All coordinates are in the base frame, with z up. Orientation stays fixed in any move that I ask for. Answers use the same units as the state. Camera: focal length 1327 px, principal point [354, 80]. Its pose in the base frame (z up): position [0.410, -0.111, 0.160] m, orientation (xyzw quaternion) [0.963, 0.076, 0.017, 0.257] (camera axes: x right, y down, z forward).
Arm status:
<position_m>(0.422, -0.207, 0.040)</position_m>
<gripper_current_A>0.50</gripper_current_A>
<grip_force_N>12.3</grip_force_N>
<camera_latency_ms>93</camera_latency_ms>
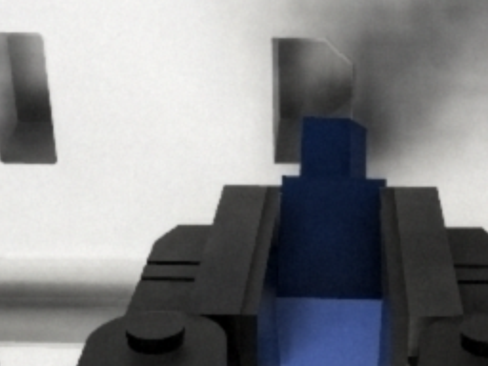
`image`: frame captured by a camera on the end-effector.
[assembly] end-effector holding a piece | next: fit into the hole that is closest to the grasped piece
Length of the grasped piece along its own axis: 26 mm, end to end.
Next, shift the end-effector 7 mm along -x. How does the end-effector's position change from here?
(-0.007, 0.000, 0.000)
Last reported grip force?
12.3 N
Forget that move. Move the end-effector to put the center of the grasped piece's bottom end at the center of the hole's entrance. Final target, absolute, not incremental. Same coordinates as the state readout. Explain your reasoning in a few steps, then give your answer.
Now at (0.422, -0.207, 0.040)
Move by (-0.003, 0.005, -0.004)
x: 0.422 - 0.003 = 0.419
y: -0.207 + 0.005 = -0.202
z: 0.040 - 0.004 = 0.036
Answer: (0.419, -0.202, 0.036)
